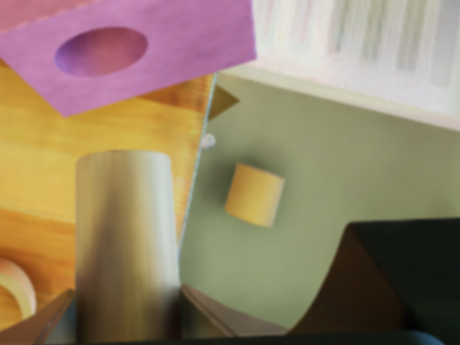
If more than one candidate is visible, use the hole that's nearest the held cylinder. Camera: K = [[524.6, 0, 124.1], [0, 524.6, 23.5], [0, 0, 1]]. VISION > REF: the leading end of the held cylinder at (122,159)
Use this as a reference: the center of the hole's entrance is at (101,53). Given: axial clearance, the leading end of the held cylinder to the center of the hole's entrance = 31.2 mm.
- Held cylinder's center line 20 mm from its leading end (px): (125,229)
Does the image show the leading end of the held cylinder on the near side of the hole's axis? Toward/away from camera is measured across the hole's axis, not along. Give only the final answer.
No
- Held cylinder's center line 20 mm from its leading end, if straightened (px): (136,226)
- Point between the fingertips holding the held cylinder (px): (124,299)
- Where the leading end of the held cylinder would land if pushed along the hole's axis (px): (104,70)
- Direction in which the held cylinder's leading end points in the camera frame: [-0.04, -0.90, 0.44]
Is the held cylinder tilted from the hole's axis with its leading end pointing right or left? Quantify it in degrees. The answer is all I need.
10° right
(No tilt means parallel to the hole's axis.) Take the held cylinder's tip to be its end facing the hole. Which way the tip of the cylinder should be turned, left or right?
It should be turned to the left.
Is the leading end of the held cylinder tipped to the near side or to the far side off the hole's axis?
Near side
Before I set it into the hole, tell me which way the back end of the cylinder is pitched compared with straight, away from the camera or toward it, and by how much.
Away from the camera by 6°
